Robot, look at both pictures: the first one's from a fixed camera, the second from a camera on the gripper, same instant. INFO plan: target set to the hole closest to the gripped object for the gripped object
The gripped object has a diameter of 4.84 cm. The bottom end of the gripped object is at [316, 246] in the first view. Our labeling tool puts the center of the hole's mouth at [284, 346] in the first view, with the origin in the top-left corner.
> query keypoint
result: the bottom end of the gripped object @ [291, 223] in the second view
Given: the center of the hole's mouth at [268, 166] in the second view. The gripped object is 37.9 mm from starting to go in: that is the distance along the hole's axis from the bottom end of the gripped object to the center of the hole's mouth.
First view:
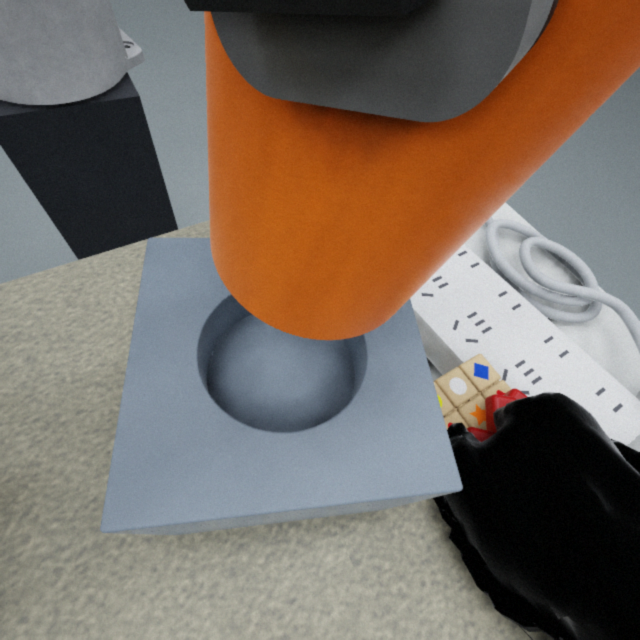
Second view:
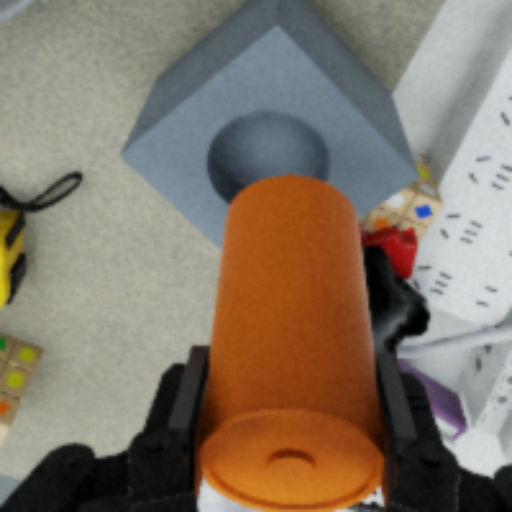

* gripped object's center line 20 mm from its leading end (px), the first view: [341, 184]
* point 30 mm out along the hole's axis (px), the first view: [289, 291]
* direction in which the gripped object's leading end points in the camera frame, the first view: [-0.25, 0.41, 0.88]
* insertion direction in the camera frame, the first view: [-0.12, 0.51, 0.85]
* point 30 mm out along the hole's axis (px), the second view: [265, 210]
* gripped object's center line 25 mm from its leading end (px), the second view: [291, 281]
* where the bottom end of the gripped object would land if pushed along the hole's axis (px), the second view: [291, 167]
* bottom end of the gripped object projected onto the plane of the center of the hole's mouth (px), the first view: [303, 325]
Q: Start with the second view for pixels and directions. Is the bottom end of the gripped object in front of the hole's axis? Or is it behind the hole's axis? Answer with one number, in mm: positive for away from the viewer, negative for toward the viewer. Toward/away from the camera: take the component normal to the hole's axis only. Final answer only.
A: 0
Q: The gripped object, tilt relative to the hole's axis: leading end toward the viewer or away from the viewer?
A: toward
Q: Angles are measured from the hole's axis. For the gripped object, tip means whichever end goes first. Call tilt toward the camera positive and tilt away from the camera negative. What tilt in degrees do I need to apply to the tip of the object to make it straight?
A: -9°
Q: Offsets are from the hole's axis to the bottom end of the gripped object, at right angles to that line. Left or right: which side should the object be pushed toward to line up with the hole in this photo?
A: left
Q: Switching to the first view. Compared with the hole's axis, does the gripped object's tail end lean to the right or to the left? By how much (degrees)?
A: 8° right
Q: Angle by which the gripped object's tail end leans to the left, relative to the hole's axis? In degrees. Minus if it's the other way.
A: -8
